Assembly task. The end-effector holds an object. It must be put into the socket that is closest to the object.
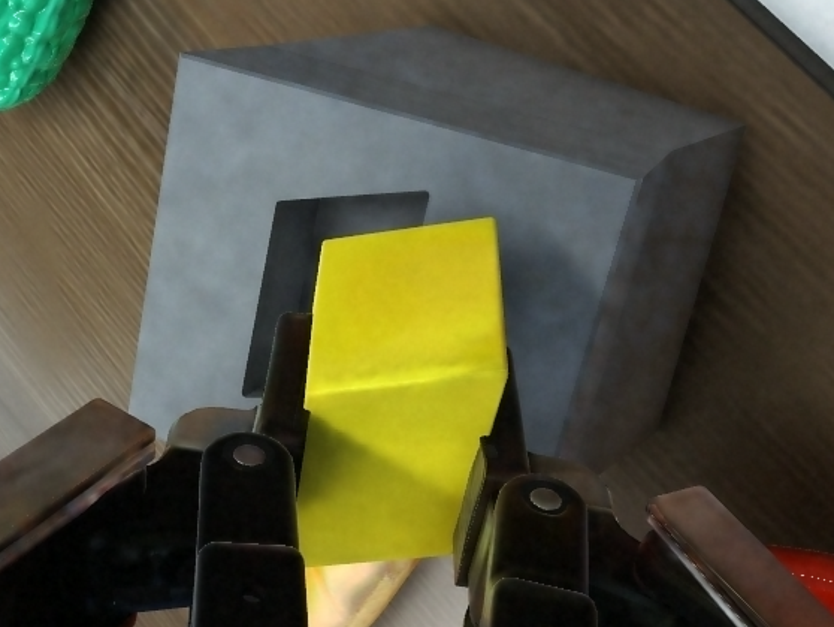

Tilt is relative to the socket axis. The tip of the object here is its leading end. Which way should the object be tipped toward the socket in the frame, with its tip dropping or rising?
dropping
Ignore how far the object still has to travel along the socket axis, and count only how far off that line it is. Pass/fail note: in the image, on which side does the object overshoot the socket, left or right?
Right
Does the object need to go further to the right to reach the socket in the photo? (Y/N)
N
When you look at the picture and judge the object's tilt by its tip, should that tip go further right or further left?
The tip should go further right.
